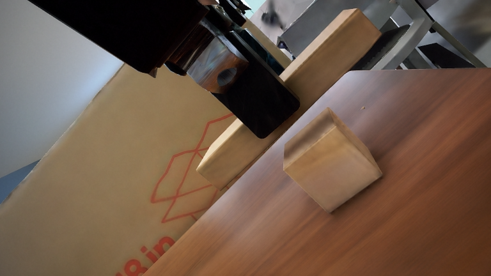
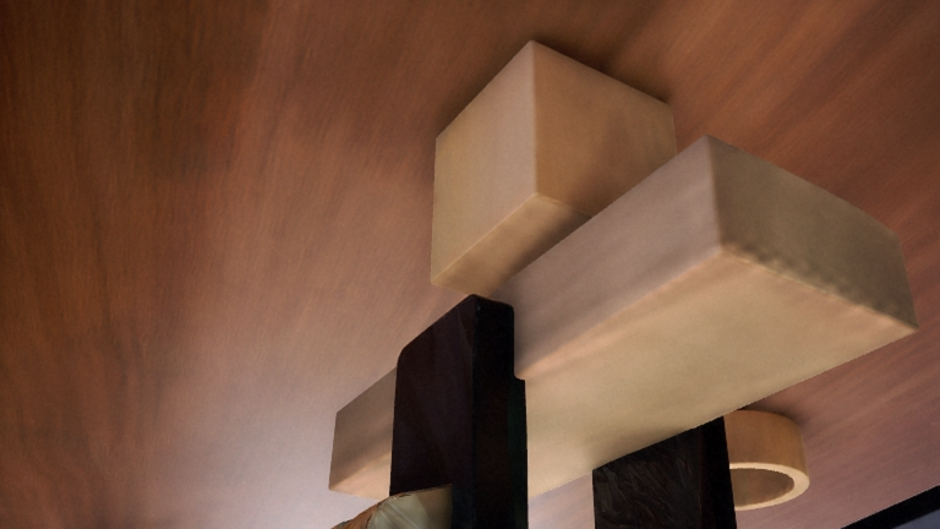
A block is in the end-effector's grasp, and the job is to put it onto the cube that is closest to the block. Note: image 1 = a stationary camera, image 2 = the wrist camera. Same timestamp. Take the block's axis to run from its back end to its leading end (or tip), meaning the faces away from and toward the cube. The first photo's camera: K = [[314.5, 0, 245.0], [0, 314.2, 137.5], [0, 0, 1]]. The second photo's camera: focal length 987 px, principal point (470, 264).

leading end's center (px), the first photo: (292, 114)
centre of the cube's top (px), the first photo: (306, 136)
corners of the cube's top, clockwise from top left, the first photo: (283, 144), (328, 105), (336, 125), (281, 170)
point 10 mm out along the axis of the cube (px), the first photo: (290, 120)
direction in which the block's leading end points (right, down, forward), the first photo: [0.73, 0.67, 0.16]
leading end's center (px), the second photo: (562, 329)
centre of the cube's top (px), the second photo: (556, 270)
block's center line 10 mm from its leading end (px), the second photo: (564, 395)
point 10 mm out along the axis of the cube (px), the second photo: (558, 329)
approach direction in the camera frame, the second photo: [0.02, -0.85, 0.52]
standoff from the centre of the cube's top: 0.0114 m
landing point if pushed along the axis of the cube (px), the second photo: (560, 261)
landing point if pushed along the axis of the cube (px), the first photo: (310, 131)
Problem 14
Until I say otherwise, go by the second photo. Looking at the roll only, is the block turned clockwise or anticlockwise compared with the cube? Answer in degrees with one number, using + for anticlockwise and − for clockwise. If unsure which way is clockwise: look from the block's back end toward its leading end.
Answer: 1
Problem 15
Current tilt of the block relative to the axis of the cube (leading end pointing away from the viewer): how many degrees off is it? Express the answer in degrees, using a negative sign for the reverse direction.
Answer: -1
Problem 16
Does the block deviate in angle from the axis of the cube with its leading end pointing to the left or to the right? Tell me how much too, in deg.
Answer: right, 1°
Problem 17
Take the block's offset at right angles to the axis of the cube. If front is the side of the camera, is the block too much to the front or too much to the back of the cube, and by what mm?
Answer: Too much to the front, 2.5 mm.
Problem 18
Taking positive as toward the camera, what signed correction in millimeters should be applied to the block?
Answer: -2.5 mm
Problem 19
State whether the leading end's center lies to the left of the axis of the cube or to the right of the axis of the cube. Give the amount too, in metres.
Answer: right, 0.0006 m
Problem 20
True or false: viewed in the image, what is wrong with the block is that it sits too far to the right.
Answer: True
